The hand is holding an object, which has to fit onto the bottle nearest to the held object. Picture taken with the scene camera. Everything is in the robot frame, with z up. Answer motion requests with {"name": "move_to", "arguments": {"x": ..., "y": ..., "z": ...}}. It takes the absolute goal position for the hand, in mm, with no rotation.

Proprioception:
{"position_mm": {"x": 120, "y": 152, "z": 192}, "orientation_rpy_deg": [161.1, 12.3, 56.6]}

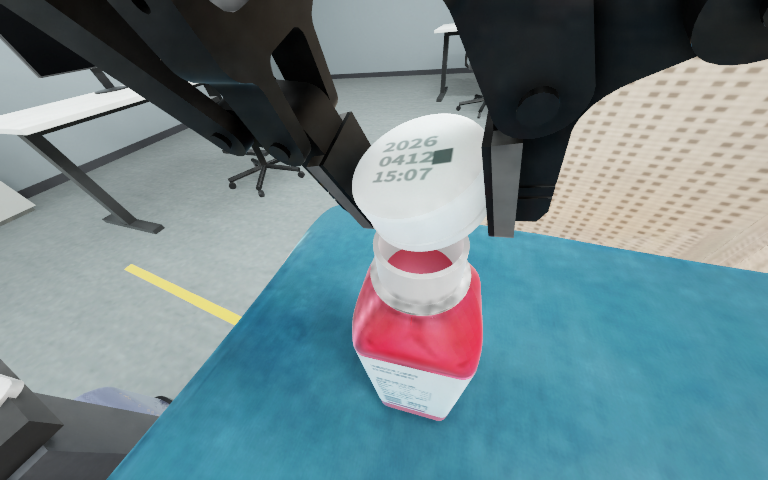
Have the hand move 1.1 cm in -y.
{"name": "move_to", "arguments": {"x": 120, "y": 141, "z": 192}}
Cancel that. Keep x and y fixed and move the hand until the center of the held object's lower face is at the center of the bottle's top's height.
{"name": "move_to", "arguments": {"x": 120, "y": 152, "z": 179}}
